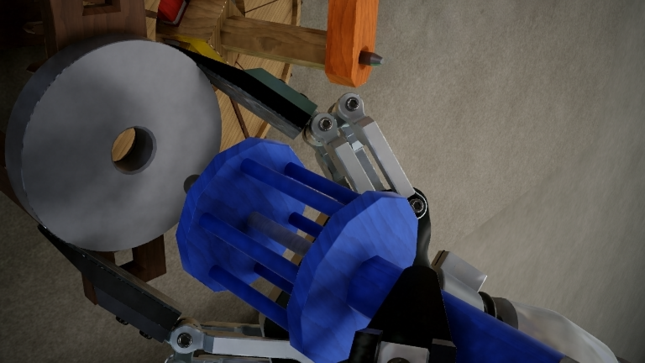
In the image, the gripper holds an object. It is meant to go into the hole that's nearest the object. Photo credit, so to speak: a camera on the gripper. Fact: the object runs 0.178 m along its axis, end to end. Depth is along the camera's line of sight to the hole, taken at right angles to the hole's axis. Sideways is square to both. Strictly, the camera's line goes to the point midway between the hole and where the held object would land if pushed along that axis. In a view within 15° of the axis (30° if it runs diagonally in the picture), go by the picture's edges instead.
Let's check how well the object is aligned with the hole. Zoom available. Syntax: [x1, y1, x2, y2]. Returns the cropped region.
[90, 70, 260, 240]
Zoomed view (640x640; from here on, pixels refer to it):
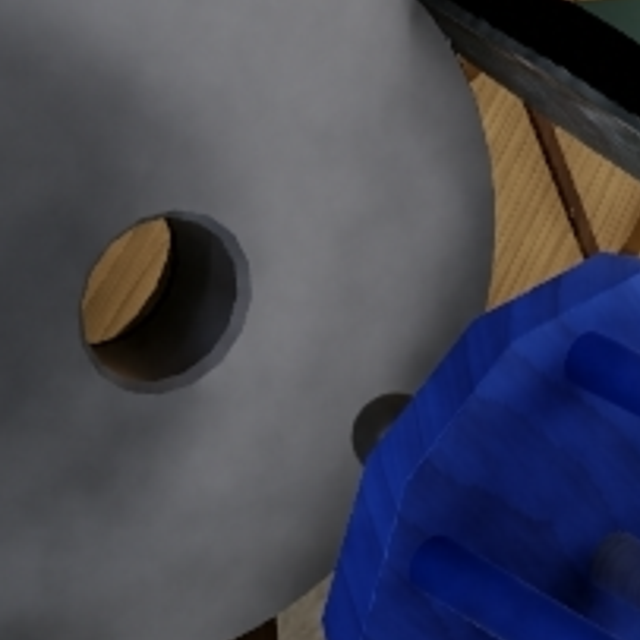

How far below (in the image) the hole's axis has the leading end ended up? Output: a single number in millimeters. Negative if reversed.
+0.2

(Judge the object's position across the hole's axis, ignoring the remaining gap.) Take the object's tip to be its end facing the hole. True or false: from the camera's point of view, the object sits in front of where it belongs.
False

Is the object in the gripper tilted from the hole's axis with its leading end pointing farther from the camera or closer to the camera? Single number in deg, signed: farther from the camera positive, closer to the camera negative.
-3.1

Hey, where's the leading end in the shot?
[369, 421]

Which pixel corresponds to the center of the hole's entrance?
[167, 302]

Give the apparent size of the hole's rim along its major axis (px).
179

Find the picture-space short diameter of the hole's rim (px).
148

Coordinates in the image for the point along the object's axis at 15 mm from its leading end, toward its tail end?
[477, 482]

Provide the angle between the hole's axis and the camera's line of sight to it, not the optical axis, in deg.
35.9

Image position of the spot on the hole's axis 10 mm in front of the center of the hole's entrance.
[223, 334]

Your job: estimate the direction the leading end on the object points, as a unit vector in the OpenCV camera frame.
[-0.74, -0.35, 0.57]

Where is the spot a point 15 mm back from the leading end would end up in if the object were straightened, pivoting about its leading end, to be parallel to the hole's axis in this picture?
[471, 479]

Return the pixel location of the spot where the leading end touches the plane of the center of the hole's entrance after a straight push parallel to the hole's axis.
[186, 316]
